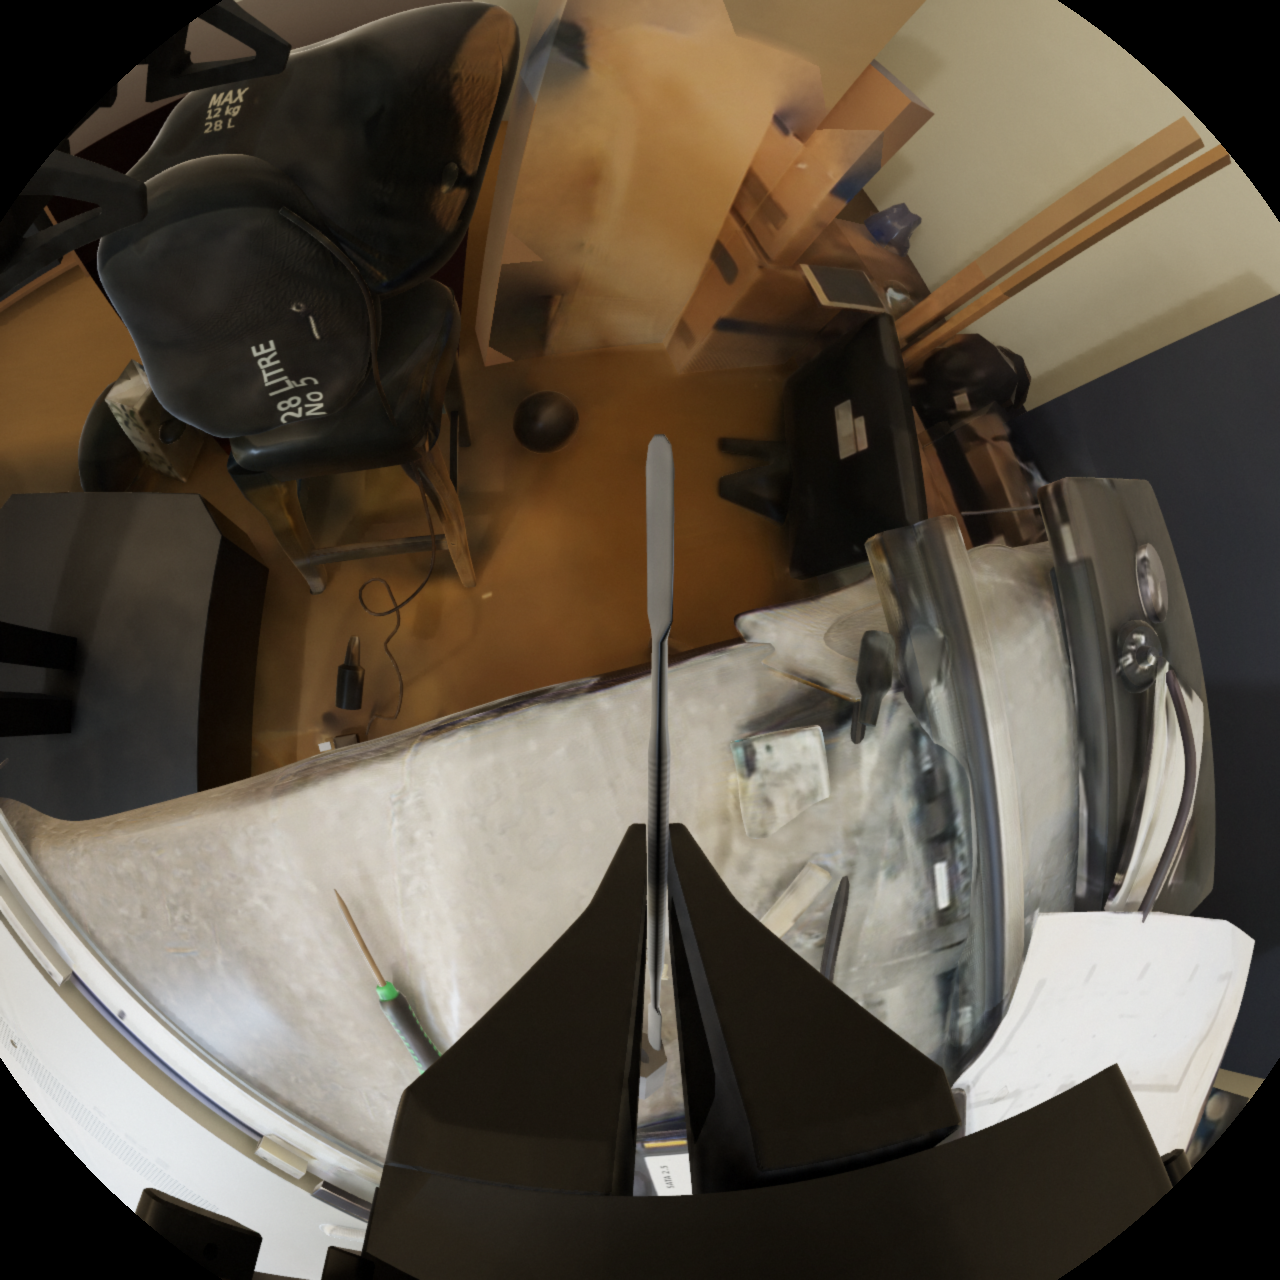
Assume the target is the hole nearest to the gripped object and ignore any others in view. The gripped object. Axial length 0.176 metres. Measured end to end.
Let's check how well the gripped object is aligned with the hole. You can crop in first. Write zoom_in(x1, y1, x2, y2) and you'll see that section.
zoom_in(620, 990, 720, 1090)
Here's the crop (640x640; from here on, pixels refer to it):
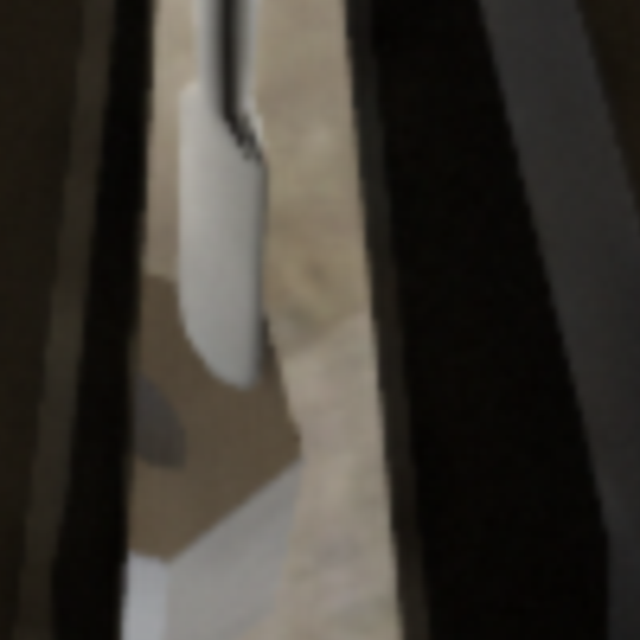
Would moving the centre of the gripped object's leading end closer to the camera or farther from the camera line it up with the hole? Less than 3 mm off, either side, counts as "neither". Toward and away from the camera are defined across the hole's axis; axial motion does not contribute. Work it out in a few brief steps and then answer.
Leading end at (218, 370), hole at (130, 408)
Gap along the axis ≈ 2.2 mm
Pushed straight in, it lands at (217, 382)
Its miss has a component of 30.3 px farther from the camera
Scale that way ≈ 16.73 px/mm
Offset = 30.3 / 16.73 = 1.8 mm
Answer: neither
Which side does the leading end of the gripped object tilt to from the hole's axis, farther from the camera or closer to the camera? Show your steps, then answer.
If it were straight, the gripped object would be seen about 17° from end-on
It's seen about 25° from end-on
Its rear end leans 25 - 17 = 8° farther from the camera, so its leading end points closer to the camera
Answer: Closer
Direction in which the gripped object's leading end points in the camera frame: [0.01, 0.93, 0.36]
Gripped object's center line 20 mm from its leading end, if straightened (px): (229, 257)
